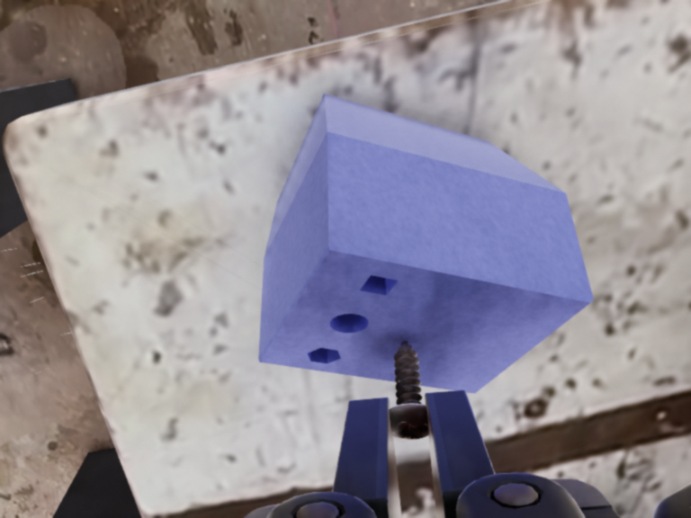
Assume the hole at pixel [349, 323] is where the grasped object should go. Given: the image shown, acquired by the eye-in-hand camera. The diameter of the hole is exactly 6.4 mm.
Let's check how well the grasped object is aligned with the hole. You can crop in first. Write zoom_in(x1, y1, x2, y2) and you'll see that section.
zoom_in(310, 270, 510, 470)
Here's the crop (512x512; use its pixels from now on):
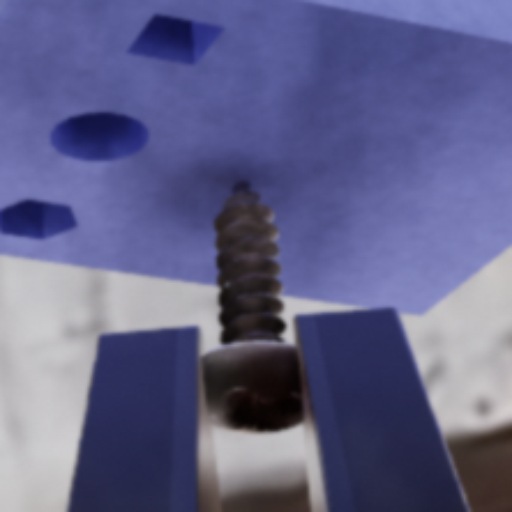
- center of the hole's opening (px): (99,137)
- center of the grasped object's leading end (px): (241,185)
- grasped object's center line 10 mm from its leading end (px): (250,316)
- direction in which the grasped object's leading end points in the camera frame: [0.00, -0.77, 0.63]
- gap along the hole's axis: 0.2 mm
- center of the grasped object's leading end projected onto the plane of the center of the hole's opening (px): (241,183)
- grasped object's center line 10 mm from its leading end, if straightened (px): (252,322)

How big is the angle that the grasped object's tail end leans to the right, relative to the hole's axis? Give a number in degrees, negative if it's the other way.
-1

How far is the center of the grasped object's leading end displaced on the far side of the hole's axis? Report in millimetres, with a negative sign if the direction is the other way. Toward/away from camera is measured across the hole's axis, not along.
7.3

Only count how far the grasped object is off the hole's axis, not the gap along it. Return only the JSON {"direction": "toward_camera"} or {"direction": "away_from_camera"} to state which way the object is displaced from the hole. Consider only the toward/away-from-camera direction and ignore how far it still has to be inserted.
{"direction": "away_from_camera"}

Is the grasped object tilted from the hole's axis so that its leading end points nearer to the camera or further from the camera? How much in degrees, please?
5° further

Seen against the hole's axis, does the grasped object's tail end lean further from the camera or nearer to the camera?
nearer
